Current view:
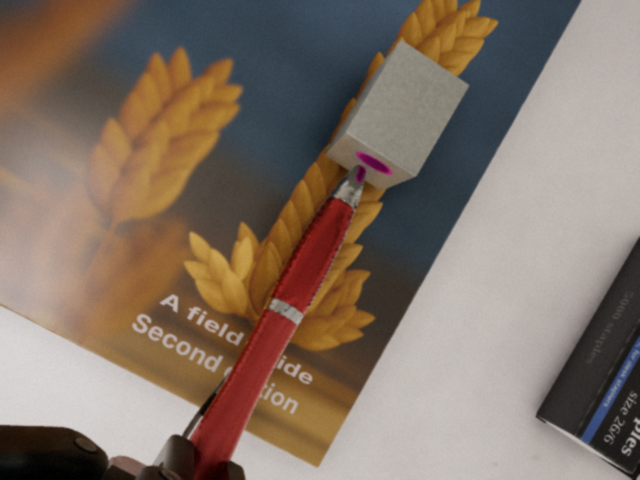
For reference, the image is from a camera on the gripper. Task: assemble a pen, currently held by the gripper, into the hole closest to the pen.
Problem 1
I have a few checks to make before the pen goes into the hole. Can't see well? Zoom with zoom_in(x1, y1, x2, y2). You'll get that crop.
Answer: zoom_in(290, 110, 440, 260)
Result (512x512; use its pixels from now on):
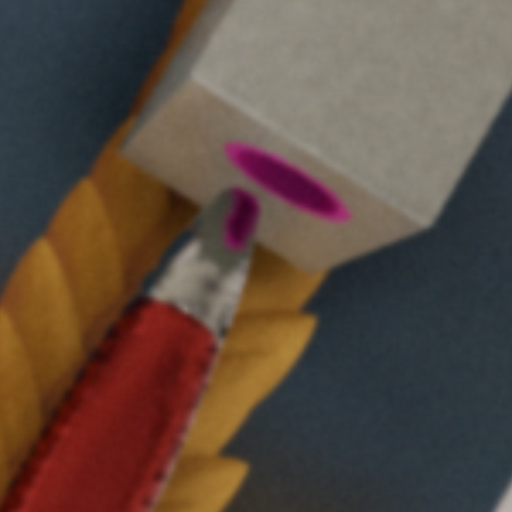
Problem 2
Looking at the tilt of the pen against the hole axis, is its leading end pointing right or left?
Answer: Left
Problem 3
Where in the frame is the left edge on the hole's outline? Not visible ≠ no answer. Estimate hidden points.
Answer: [235, 152]
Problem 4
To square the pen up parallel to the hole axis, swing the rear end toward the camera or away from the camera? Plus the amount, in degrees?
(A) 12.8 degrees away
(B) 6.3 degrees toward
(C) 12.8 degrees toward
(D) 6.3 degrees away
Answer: A
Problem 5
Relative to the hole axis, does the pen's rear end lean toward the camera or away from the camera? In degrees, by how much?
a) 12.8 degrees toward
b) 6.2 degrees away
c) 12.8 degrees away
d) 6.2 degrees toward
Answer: a
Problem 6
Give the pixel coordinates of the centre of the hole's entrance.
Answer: [286, 182]
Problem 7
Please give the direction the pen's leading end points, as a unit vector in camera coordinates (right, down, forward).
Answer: [0.45, -0.84, 0.31]
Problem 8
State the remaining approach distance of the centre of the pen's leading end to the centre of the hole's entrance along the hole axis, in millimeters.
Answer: 3.1 mm
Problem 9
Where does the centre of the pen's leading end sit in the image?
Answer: [242, 197]
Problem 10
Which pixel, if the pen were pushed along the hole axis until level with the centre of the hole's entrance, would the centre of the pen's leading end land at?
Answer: [258, 171]
